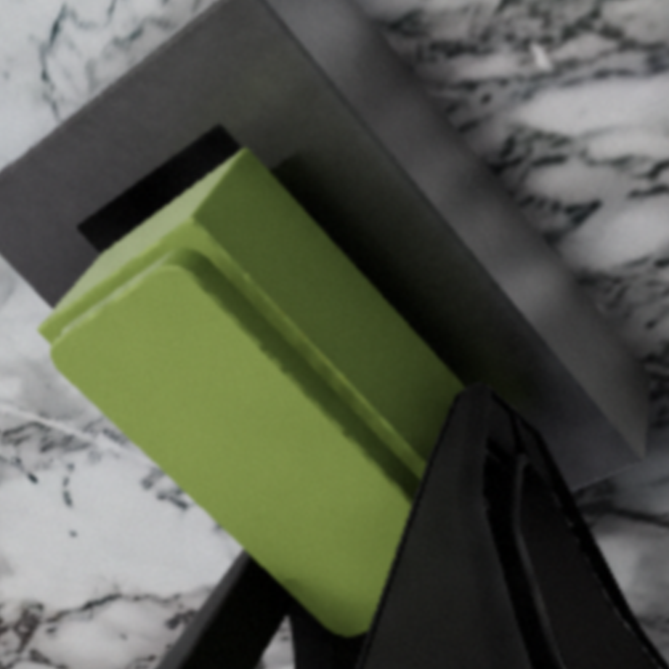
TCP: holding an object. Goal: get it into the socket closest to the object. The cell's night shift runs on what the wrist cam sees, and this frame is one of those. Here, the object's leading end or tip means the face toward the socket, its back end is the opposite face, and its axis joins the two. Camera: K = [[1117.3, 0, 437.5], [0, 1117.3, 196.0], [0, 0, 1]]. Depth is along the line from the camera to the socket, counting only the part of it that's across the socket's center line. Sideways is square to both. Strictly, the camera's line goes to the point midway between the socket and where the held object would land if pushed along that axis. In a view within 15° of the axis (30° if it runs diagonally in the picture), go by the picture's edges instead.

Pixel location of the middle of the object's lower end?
(319, 359)
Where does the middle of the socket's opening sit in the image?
(285, 333)
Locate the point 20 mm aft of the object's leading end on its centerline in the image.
(274, 452)
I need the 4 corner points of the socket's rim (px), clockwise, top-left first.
(75, 227), (219, 122), (491, 438), (339, 508)
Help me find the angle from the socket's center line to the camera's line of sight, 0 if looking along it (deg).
41°
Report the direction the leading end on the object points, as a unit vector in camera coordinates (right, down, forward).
[0.21, -0.49, 0.85]
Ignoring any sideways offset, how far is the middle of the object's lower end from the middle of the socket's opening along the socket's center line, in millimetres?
7.2 mm
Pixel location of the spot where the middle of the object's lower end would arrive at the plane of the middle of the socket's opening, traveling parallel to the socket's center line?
(334, 330)
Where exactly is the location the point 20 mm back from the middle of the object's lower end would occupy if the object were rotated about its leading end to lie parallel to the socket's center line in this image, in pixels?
(273, 451)
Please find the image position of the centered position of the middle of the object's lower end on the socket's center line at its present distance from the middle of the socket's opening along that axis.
(269, 361)
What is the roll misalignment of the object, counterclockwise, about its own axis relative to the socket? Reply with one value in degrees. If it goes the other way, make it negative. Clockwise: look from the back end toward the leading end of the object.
2
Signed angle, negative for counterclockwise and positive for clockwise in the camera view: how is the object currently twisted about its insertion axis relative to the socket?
-2°
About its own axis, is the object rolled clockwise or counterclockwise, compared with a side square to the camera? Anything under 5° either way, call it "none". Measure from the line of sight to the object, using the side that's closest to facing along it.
Clockwise
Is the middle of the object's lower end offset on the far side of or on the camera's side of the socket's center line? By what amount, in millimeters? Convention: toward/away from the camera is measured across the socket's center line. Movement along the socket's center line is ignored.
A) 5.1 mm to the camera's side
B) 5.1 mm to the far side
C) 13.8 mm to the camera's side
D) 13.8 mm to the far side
A
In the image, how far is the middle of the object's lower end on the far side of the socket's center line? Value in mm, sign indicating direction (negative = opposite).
-5.1
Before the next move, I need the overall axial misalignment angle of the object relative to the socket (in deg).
0°
